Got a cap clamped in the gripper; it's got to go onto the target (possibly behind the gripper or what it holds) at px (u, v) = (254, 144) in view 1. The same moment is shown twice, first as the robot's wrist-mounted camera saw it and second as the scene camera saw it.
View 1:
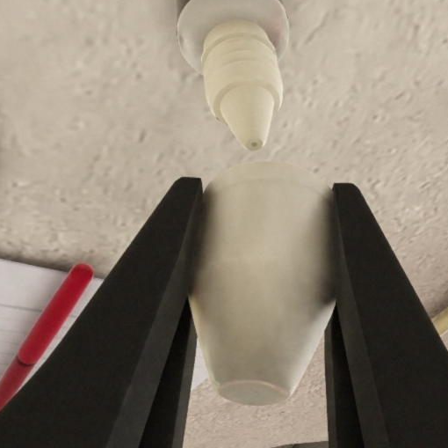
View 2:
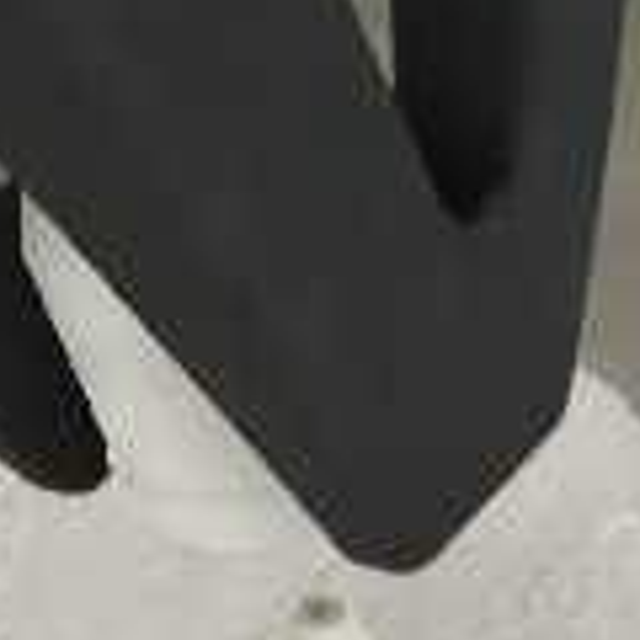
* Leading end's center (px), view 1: [270, 205]
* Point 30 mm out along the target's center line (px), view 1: [294, 318]
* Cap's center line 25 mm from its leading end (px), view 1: [253, 385]
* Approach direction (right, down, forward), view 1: [-0.22, -0.66, 0.72]
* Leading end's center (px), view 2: [308, 438]
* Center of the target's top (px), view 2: [320, 611]
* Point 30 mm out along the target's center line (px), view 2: [268, 119]
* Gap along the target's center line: 12 mm
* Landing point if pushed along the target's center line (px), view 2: [323, 615]
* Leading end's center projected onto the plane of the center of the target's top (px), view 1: [256, 144]
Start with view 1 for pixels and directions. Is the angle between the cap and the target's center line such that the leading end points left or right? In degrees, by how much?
Right, 14.5°
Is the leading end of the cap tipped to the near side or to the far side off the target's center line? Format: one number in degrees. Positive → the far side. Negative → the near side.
1.7
